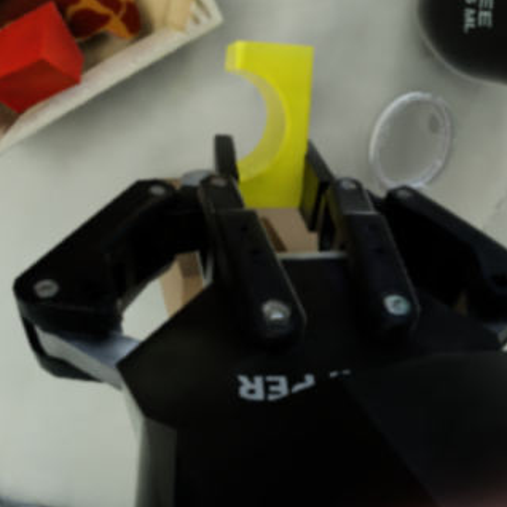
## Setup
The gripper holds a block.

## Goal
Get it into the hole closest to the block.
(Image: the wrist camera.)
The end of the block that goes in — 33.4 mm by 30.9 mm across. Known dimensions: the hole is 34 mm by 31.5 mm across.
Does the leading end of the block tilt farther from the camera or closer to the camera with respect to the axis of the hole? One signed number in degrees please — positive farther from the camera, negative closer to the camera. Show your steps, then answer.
If it were straight, the block would be seen about 65° from end-on
It's seen about 75° from end-on
Its tail end leans 75 - 65 = 10° farther from the camera, so its leading end points closer to the camera
Final answer: -10
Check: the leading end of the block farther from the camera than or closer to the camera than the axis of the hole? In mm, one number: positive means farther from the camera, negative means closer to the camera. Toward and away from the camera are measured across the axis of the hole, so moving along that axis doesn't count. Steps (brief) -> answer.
Leading end at (260,197), hole at (248,236)
Gap along the axis ≈ 27.6 mm
Pushed straight in, it lands at (253,253)
Its miss has a component of 16.8 px closer to the camera
Scale that way ≈ 1.12 px/mm
Offset = 16.8 / 1.12 = 15.0 mm
Final answer: -15.0
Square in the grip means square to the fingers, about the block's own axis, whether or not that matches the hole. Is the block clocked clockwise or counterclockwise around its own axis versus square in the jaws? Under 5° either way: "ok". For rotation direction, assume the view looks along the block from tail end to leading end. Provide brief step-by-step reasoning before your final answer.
Across its leading end, its midline runs from (223,196) to (295,198)
Square in the fingers, that would run from (223,195) to (295,198)
So it's rolled about 2° counterclockwise
Final answer: ok
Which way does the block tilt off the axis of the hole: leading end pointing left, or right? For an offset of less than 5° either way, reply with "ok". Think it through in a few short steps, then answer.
Leading end at (260,197)
50 mm back along its center line: (268,75)
If it were straight, that would be at (271,76)
The difference has a component of 2.7 px left
At about 2.57 px/mm, that's 2.7 / 2.57 = 1.1 mm
Its tail end leans asin(1.1 / 50) = 1° that way, so its leading end points right
Final answer: ok
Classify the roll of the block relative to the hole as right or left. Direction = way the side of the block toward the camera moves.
Left
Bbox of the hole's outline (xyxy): [208, 217, 286, 258]
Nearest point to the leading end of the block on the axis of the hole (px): (253,182)
